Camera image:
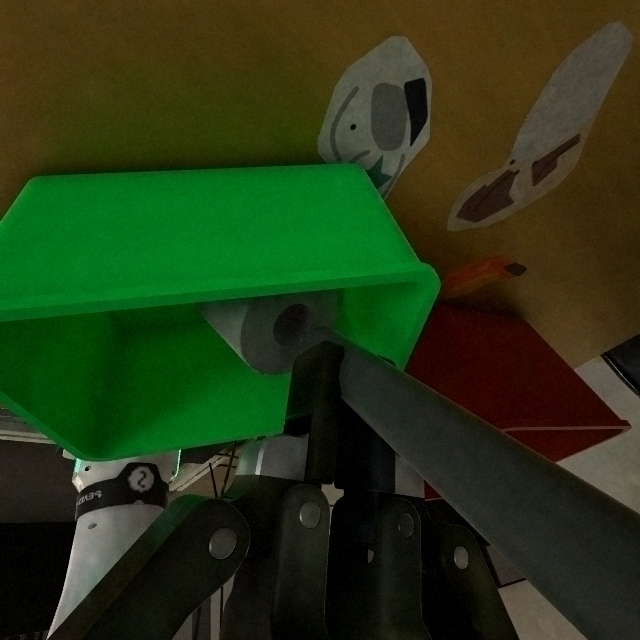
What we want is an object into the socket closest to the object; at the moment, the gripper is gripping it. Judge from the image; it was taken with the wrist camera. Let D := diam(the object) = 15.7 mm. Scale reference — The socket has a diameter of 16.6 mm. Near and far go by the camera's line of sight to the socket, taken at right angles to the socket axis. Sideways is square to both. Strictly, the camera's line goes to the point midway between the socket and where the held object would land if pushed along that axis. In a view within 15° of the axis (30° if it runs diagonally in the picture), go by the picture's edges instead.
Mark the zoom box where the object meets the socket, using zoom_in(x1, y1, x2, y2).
zoom_in(210, 250, 490, 530)
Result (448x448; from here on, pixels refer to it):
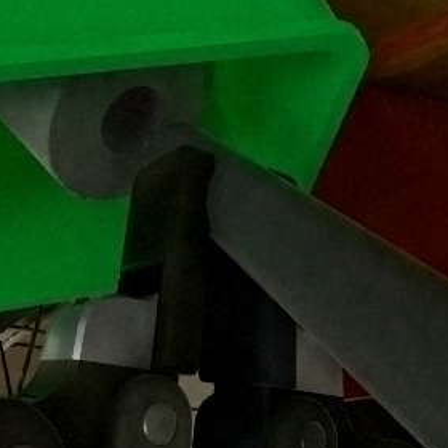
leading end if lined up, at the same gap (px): (150, 133)
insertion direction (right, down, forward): [-0.61, -0.42, 0.67]
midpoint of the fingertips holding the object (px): (213, 173)
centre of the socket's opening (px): (133, 120)
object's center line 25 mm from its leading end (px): (222, 190)
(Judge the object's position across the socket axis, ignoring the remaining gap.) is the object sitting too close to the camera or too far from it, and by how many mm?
too far from the camera, 10.3 mm
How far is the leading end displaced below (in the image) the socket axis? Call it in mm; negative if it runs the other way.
+0.2
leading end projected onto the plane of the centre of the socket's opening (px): (157, 140)
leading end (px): (174, 153)
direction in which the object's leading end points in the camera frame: [-0.37, -0.22, 0.90]
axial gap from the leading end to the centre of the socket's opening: 6.7 mm
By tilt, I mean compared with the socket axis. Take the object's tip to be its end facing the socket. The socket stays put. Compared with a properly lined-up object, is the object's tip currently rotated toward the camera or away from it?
The tip is rotated 22° away from the camera.
